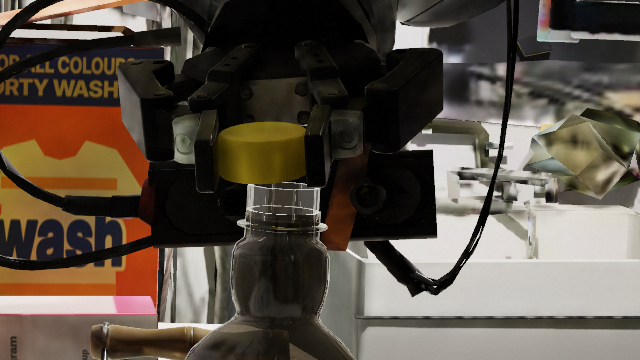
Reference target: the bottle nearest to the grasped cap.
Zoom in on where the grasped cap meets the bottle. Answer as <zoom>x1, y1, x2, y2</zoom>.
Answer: <zoom>180, 70, 380, 270</zoom>
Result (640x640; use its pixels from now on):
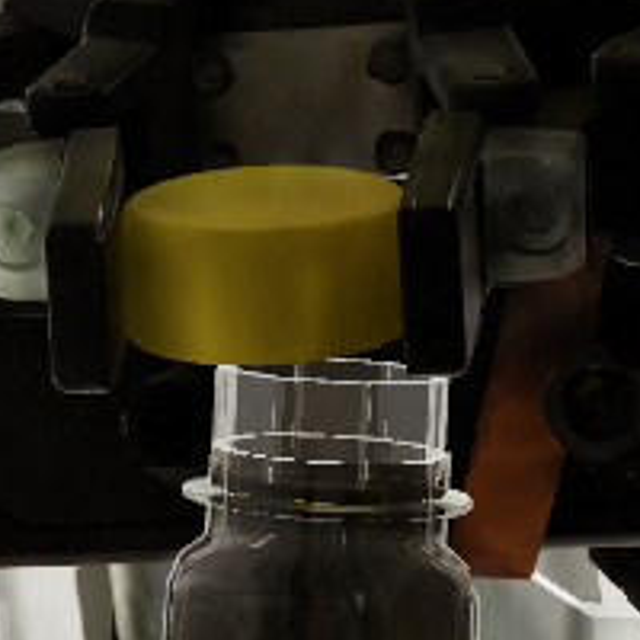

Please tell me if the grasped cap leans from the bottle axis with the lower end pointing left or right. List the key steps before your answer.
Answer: Lower end at (271, 328)
10 mm back along its center line: (266, 247)
If it were straight, that would be at (274, 244)
The difference has a component of 7.6 px left
At about 8.39 px/mm, that's 7.6 / 8.39 = 0.9 mm
Its back end leans asin(0.9 / 10) = 5° that way, so its lower end points right
Final answer: Right

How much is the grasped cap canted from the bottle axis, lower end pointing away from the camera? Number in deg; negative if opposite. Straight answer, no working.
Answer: 9

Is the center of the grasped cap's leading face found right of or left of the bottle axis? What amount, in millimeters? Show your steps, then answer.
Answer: Lower end at (271, 328), bottle at (333, 369)
Gap along the axis ≈ 4.9 mm
Pushed straight on, it lands at (269, 369)
Its miss has a component of 63.9 px left
Scale that way ≈ 8.35 px/mm
Offset = 63.9 / 8.35 = 7.7 mm
Final answer: Left, 7.7 mm
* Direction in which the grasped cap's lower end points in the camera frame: [0.05, 0.96, 0.26]
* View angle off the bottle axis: 84°
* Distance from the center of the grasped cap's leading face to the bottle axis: 8.2 mm
